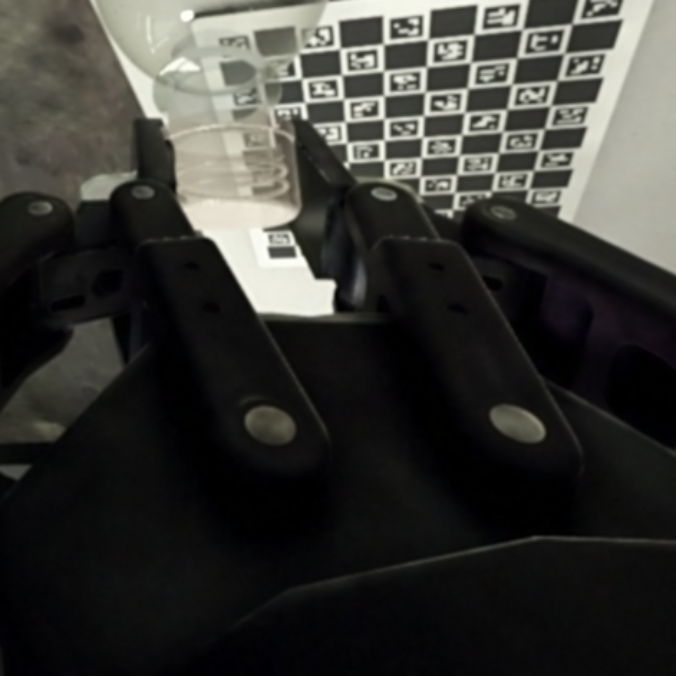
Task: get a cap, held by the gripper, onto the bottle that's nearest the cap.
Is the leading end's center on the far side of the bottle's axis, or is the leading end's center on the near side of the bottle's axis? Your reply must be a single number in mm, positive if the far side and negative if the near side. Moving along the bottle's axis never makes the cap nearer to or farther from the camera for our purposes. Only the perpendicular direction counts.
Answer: -0.6

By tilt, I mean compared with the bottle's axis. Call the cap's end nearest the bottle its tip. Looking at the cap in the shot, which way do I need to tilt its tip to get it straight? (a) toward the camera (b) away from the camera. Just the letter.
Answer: b

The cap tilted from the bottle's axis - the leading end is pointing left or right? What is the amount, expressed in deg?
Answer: 0°
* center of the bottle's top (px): (216, 98)
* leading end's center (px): (225, 133)
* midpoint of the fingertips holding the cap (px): (217, 152)
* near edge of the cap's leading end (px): (224, 109)
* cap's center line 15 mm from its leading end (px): (229, 197)
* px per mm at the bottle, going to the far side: 2.6
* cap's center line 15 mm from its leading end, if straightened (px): (228, 189)
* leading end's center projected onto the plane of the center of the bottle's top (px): (222, 96)
